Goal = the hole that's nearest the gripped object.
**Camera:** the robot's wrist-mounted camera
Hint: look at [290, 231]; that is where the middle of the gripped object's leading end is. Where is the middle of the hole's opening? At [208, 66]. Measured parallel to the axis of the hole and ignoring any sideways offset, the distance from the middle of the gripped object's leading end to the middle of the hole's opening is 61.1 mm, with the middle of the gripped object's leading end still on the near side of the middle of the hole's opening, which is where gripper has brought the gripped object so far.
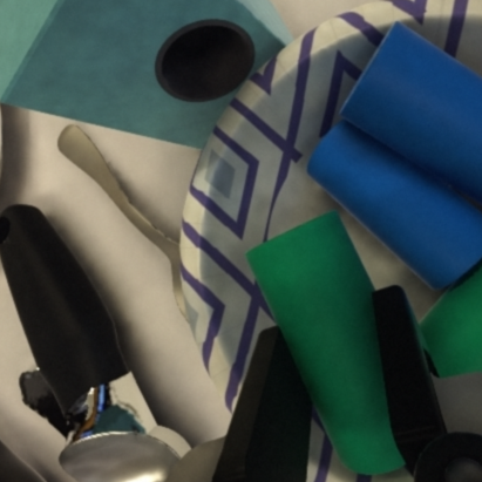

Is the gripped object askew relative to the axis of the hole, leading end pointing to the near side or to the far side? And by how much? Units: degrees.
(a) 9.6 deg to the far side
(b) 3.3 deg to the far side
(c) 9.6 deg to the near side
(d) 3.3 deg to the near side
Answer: c
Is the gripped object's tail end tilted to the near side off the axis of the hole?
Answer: no
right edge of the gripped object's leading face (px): [335, 209]
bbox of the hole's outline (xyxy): [161, 25, 249, 98]
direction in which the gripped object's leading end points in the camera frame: [-0.43, -0.90, 0.07]
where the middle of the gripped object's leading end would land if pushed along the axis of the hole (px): [209, 65]
